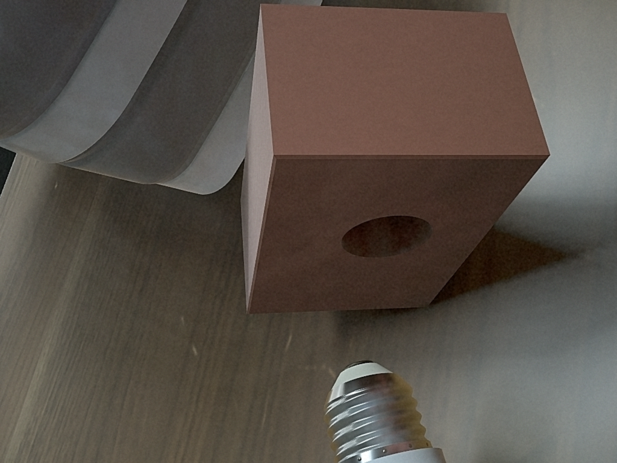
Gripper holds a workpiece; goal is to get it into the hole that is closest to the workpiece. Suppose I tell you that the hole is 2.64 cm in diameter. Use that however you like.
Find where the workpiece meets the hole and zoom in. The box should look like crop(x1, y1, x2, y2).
crop(140, 83, 520, 463)
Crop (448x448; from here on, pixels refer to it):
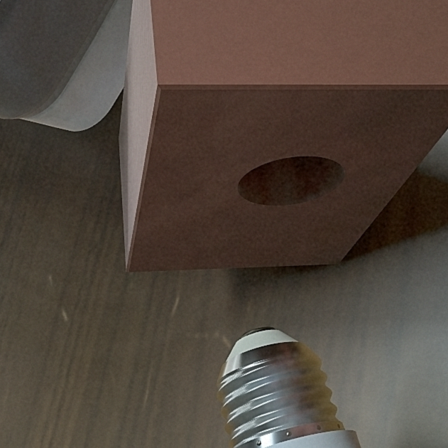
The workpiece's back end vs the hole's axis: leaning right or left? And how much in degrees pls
8° right
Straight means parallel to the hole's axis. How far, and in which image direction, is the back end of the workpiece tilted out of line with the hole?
8° to the right
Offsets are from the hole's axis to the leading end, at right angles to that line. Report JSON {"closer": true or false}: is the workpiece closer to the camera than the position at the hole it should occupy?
{"closer": false}
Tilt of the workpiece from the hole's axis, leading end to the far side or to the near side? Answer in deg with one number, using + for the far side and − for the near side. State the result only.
1
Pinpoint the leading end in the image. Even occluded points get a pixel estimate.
(256, 330)
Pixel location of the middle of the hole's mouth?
(291, 182)
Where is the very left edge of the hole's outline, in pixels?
(237, 190)
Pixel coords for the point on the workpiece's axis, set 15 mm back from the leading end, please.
(273, 393)
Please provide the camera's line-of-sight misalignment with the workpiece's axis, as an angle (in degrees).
74
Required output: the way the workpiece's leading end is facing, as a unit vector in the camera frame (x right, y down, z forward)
[-0.23, -0.85, 0.47]
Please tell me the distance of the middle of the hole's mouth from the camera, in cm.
19.4 cm
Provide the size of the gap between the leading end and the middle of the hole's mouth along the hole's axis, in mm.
34
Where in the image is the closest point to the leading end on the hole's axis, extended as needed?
(313, 315)
